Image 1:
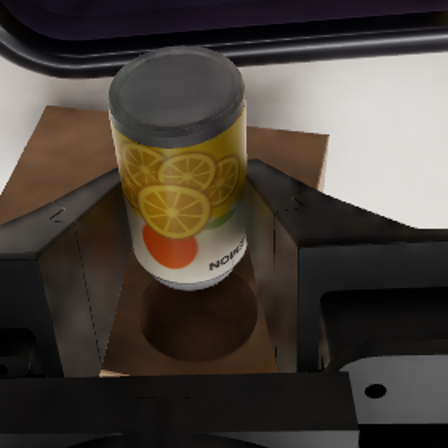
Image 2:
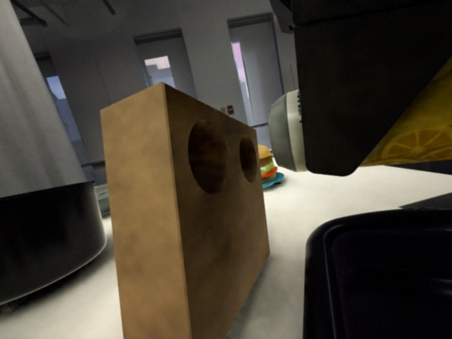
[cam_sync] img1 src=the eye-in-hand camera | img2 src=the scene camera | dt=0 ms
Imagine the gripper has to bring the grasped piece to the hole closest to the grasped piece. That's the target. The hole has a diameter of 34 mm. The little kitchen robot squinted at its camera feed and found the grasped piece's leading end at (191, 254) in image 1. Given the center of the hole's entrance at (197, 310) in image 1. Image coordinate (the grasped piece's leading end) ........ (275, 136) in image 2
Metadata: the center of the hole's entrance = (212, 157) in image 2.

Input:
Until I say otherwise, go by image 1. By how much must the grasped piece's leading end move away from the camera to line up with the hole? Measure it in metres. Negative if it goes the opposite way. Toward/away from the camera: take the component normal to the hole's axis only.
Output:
0.004
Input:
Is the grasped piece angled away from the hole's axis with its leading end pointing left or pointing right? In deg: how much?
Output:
1° right
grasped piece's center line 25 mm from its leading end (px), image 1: (184, 183)
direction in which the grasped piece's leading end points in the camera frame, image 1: [0.15, 0.63, 0.76]
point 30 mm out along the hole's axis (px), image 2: (278, 146)
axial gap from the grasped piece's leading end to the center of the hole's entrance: 0.030 m
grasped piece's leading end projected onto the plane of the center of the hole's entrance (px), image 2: (210, 148)
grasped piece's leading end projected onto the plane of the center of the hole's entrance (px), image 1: (196, 321)
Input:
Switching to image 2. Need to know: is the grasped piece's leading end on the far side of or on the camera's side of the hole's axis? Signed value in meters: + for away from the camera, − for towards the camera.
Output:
0.000
